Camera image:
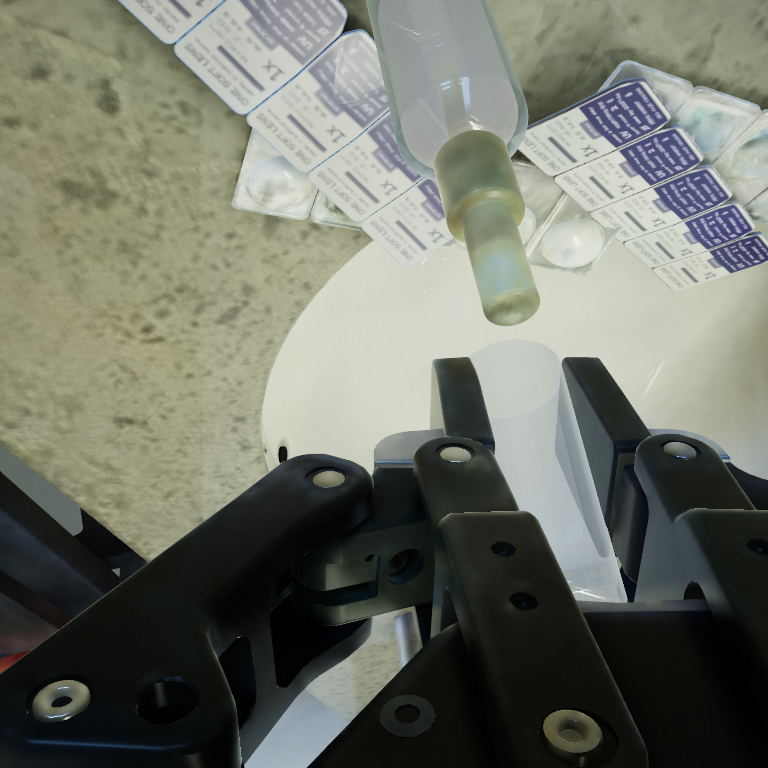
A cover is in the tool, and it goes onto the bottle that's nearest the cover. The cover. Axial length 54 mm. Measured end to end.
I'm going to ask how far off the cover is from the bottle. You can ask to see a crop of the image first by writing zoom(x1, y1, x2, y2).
zoom(390, 230, 750, 590)
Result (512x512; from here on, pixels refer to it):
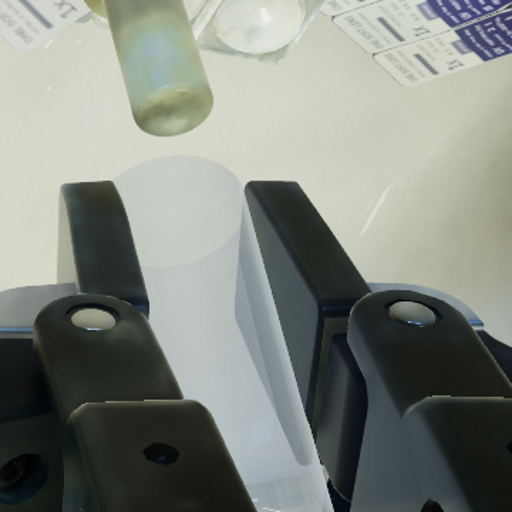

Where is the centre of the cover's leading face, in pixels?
(169, 213)

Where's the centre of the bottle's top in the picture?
(175, 114)

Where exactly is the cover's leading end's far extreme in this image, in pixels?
(183, 265)

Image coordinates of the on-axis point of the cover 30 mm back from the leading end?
(207, 381)

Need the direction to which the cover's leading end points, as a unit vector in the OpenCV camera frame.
[-0.05, -0.68, 0.73]

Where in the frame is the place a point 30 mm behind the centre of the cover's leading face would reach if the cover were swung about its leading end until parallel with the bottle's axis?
(219, 405)

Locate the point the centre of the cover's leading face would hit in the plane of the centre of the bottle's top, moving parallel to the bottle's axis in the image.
(143, 113)

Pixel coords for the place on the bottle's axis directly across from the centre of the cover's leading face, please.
(202, 213)

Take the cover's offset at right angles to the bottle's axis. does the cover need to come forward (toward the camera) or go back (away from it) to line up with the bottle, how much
back, 2.1 mm

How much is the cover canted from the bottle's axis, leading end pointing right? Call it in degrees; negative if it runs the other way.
1

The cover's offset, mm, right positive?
-4.4 mm

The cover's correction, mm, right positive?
4.4 mm

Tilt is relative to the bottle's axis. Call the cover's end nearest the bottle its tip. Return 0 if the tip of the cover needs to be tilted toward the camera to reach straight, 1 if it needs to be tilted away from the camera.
0
